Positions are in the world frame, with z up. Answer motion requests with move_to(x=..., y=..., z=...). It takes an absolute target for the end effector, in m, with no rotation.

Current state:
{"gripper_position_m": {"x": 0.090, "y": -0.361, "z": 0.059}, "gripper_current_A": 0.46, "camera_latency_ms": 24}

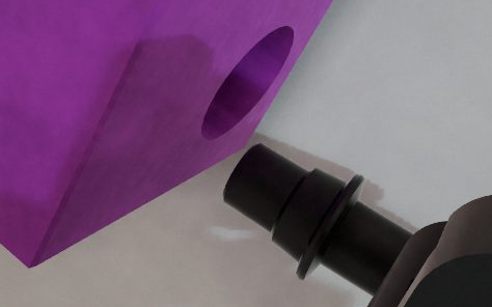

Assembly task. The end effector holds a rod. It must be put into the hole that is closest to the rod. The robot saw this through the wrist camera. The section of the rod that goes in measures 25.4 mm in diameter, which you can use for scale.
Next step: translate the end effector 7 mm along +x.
move_to(x=0.097, y=-0.361, z=0.059)
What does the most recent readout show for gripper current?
0.46 A
